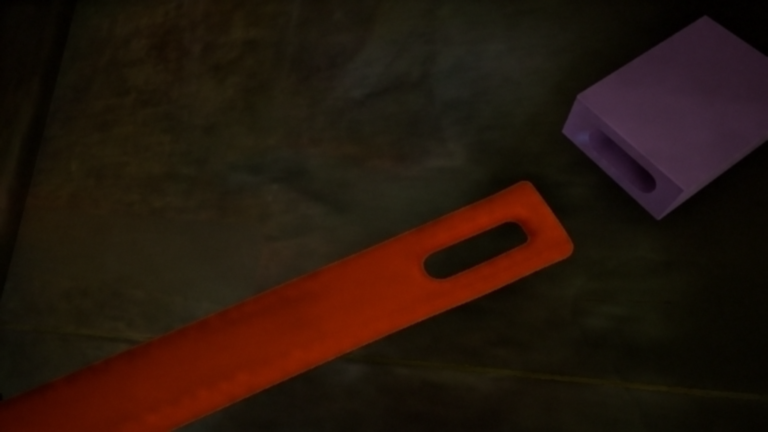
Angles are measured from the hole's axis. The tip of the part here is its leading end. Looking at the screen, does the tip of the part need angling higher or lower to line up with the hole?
Higher
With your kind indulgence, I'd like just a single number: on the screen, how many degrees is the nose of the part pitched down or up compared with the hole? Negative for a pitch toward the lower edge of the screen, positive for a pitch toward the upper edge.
-10°
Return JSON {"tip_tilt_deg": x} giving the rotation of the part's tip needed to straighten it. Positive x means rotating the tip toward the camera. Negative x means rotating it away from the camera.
{"tip_tilt_deg": -3}
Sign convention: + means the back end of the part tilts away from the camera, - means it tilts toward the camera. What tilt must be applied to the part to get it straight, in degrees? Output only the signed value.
-3
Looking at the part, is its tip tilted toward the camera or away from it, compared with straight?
toward
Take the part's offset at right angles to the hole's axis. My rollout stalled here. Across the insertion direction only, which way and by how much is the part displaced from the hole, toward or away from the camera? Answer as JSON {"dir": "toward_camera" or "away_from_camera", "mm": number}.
{"dir": "toward_camera", "mm": 4.6}
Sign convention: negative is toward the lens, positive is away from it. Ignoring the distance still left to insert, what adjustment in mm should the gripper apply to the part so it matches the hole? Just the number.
4.6
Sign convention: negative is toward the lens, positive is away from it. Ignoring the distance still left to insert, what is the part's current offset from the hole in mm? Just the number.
-4.6
